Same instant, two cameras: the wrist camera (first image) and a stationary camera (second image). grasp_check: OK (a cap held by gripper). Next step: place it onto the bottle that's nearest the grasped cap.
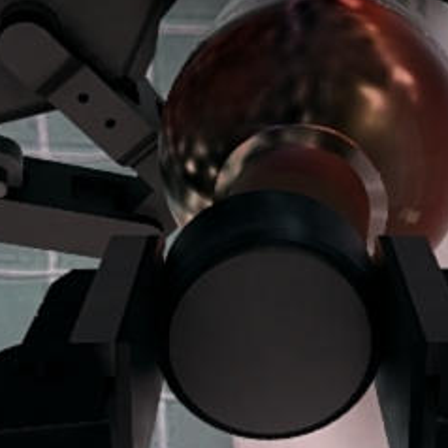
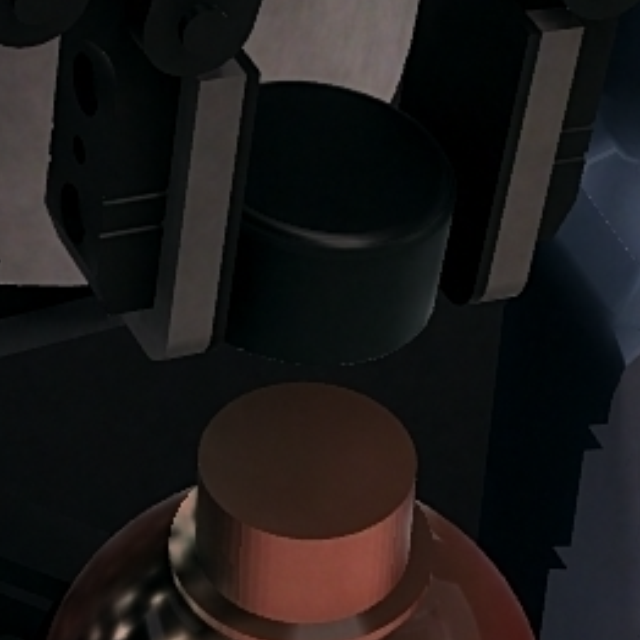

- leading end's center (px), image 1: (268, 289)
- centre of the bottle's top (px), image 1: (290, 243)
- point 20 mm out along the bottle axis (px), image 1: (276, 298)
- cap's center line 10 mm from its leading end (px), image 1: (269, 321)
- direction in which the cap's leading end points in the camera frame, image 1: [-0.02, -0.31, 0.95]
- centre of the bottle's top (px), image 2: (307, 459)
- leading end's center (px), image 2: (297, 277)
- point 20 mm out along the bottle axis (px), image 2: (315, 332)
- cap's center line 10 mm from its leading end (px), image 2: (311, 204)
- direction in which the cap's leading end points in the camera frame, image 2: [-0.20, 0.74, 0.64]
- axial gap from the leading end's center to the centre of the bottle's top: 25.0 mm
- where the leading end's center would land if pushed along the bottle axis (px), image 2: (288, 437)
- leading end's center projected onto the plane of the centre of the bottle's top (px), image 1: (287, 220)
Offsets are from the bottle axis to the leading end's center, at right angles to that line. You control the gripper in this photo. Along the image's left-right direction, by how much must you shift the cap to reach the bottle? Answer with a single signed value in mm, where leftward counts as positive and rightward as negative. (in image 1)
-1.5 mm
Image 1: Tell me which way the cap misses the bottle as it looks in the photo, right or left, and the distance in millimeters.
Left, 1.5 millimeters
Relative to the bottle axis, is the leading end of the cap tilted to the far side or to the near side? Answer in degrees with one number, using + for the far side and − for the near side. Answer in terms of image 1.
3
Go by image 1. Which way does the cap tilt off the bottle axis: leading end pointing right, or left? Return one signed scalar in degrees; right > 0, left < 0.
-7
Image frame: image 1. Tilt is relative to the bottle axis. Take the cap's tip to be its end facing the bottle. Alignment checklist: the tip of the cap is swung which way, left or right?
left
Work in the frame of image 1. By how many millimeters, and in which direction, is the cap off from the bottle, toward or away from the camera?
3.8 mm toward the camera
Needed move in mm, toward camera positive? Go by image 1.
-3.8 mm
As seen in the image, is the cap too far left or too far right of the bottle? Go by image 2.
Too far left
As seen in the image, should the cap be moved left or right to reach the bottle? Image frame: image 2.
Right
